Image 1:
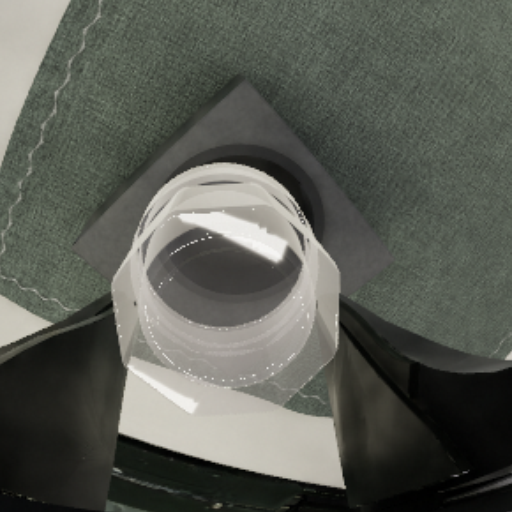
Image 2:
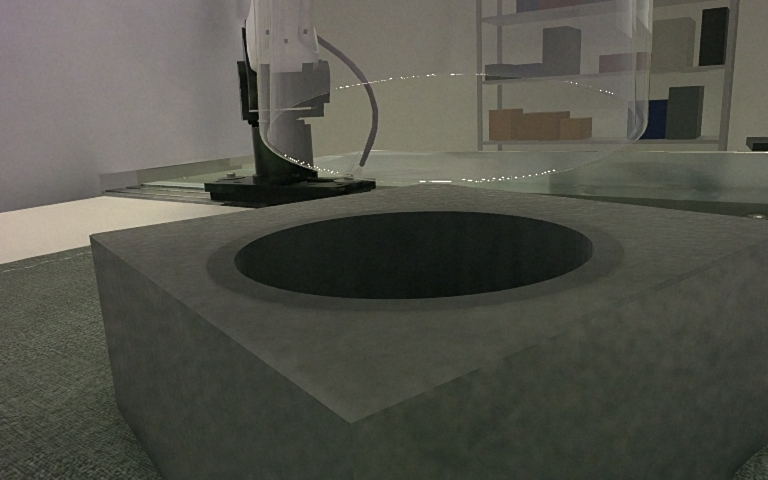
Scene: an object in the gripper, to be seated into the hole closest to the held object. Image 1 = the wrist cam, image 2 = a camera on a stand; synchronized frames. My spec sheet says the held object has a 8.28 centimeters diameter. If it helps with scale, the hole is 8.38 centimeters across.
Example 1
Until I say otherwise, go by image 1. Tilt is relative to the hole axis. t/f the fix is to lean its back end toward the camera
false
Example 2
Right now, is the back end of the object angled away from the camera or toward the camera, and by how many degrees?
Toward the camera, 15 degrees
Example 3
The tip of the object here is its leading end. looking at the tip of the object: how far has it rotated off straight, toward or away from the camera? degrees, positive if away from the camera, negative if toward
+15°
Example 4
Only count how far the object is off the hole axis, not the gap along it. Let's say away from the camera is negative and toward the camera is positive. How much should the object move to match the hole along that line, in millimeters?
-4 mm
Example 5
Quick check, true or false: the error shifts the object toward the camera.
True
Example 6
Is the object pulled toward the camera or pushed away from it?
pulled
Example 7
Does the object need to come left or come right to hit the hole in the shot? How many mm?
Right, 9 mm
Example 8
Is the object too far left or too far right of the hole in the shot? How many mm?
Left, 9 mm
